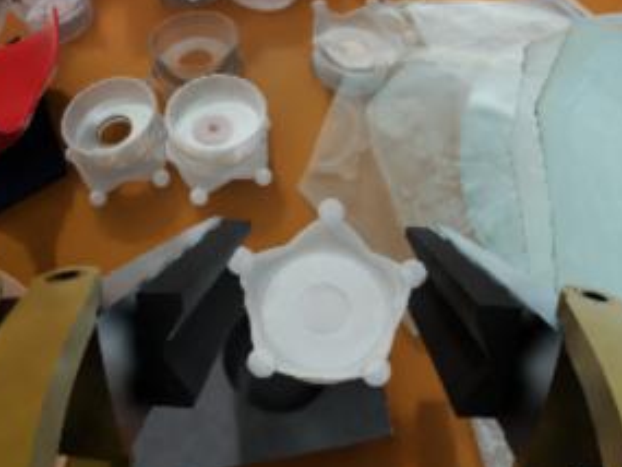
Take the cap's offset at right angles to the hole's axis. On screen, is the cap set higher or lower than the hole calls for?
higher
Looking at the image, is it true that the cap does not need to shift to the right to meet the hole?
Yes
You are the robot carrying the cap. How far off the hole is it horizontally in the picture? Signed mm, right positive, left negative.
+12 mm
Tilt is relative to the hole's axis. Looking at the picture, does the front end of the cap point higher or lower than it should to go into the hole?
lower
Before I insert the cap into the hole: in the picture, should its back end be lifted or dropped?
Dropped
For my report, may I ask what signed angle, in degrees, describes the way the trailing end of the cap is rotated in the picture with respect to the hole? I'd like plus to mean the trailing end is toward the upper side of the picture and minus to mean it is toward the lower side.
+4.7°
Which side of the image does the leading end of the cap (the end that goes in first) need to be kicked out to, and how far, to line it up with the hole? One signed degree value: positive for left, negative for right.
9.2°
